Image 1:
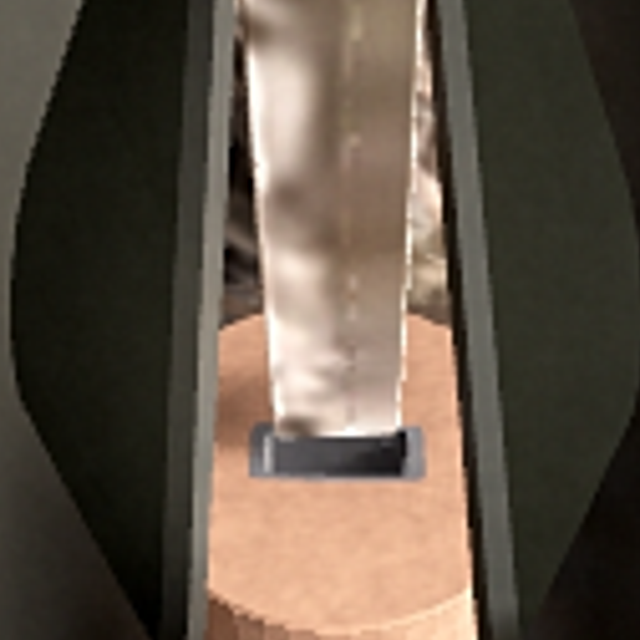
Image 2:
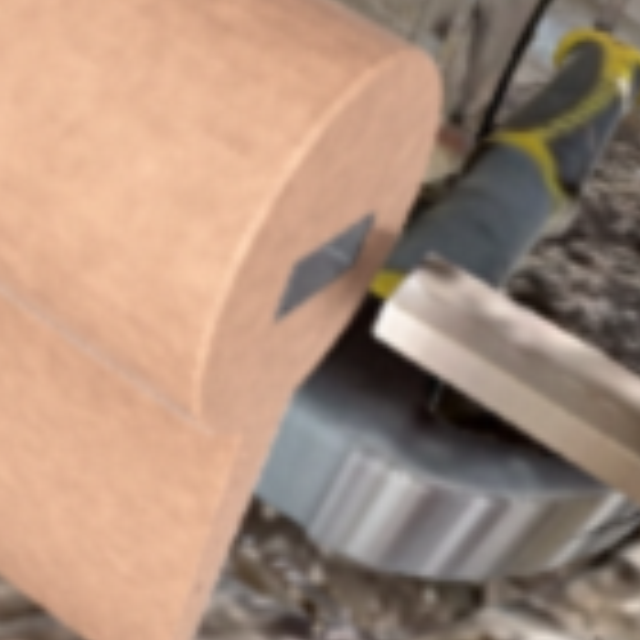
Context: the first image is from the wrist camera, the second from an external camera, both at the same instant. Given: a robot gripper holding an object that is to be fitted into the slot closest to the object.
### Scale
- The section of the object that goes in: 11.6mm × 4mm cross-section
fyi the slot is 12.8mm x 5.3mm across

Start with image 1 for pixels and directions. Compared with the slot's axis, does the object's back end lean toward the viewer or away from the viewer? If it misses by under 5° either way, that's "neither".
neither
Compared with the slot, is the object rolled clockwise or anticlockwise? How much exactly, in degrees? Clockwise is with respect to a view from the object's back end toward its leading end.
Anticlockwise, 1°
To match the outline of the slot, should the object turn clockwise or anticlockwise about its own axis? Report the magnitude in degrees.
Clockwise, 1°
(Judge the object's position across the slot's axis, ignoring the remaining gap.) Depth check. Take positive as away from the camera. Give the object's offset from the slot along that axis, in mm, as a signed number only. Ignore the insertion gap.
-1.7
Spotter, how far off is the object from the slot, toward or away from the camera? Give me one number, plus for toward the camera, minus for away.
+1.7 mm
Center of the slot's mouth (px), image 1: [337, 452]
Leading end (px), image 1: [336, 422]
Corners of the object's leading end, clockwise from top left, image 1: [274, 405], [397, 403], [399, 439], [274, 441]
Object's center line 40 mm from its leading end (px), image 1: [330, 76]
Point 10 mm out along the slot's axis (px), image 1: [338, 386]
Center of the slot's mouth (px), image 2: [327, 264]
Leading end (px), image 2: [398, 288]
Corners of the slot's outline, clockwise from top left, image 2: [299, 264], [368, 218], [350, 265], [282, 314]
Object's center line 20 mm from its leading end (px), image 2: [593, 409]
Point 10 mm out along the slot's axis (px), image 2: [418, 322]
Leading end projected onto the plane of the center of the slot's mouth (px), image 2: [333, 248]
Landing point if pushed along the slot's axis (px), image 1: [335, 467]
